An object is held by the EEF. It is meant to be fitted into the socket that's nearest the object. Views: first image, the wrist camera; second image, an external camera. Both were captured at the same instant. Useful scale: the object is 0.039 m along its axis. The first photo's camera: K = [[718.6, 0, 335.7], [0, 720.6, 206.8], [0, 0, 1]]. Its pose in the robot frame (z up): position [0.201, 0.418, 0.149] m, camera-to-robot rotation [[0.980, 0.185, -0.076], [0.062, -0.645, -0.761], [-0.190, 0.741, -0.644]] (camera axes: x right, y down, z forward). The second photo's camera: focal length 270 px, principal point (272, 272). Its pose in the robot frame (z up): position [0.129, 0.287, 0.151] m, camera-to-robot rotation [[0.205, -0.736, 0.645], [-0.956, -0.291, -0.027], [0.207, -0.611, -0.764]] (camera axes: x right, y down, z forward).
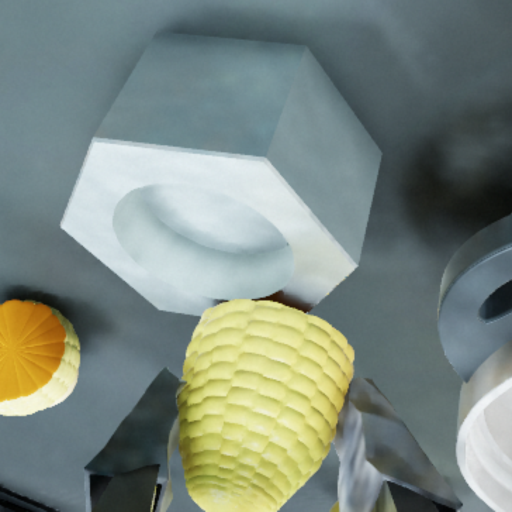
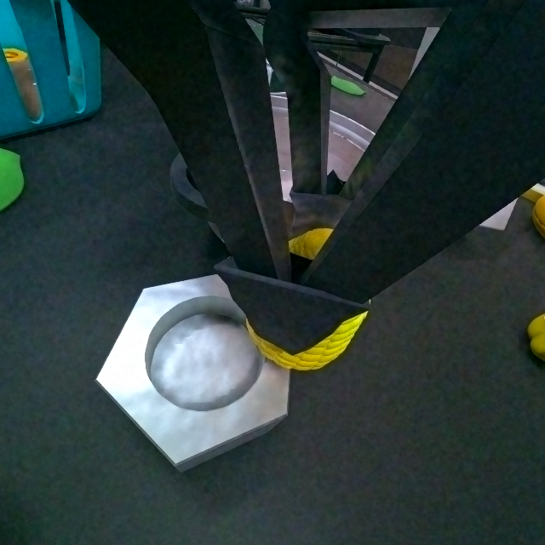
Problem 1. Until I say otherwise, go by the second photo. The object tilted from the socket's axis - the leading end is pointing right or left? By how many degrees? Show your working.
Leading end at (296, 319)
10 mm back along its center line: (304, 305)
If it were straight, that would be at (304, 305)
The difference has a component of 0.2 px right
At about 3.04 px/mm, that's 0.2 / 3.04 = 0.1 mm
Its back end leans asin(0.1 / 10) = 1° that way, so its leading end points left
Answer: 1° left
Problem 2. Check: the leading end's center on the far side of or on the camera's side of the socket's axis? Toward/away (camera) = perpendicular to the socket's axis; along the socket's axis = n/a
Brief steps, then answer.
The second photo: leading end at (296, 319), socket at (209, 345)
The first photo: leading end at (276, 343), socket at (203, 247)
Let g be the gap along the axis, d the offset away from the second photo's camera, and s the offset to the right in the second photo
s ≈ 25.1 mm
In the second photo it looks 9.2 mm out along the axis: 0.39 g + 0.86 d - 0.32 s = 9.2
In the first photo it looks 14.5 mm out along the axis: 0.83 g - 0.13 d + 0.54 s = 14.5
Solving: g = 4.0 mm, d = 18.2 mm
Answer: far side
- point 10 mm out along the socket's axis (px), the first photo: (187, 286)
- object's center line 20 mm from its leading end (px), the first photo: (253, 425)
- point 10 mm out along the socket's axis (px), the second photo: (209, 332)
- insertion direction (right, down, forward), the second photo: [-0.21, 0.61, 0.76]
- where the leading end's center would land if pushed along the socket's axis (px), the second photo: (293, 324)
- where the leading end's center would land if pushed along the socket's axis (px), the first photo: (280, 328)
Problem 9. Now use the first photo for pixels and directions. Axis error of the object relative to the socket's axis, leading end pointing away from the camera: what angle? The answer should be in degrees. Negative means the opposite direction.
0
